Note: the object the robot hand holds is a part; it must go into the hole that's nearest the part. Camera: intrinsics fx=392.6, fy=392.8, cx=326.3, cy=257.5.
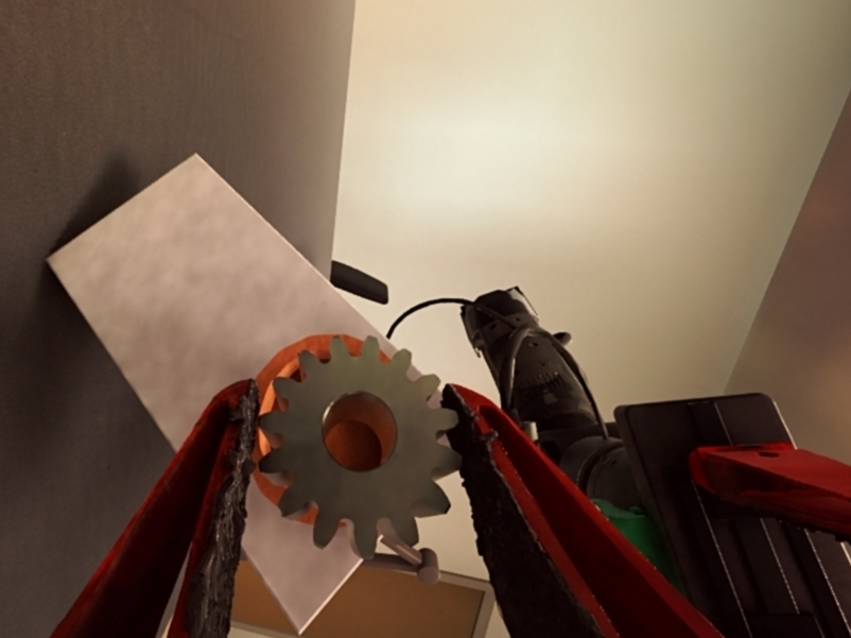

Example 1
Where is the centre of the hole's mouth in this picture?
(330, 421)

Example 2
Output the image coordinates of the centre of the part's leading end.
(352, 450)

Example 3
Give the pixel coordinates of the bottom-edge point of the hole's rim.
(330, 507)

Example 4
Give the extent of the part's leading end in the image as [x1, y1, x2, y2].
[271, 371, 435, 553]

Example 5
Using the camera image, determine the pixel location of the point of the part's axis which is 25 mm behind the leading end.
(359, 429)

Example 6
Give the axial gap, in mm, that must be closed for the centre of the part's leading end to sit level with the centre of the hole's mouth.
Can't tell exactly when looking along the axis: roughly 11 to 24 mm. A look from the side would help.

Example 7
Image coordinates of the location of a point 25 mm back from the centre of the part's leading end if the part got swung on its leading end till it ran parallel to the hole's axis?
(352, 452)

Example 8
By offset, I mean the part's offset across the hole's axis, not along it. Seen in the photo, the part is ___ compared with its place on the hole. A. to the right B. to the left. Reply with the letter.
A

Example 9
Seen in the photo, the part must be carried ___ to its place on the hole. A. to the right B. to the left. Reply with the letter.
B

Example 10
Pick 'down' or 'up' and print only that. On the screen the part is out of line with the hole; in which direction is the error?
down

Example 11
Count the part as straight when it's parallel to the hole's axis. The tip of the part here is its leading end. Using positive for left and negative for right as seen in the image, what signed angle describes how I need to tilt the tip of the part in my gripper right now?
-4°

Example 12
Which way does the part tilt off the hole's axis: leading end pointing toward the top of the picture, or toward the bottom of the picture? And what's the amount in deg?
down, 10 deg

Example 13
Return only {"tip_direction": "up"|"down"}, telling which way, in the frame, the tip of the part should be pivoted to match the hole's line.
{"tip_direction": "up"}
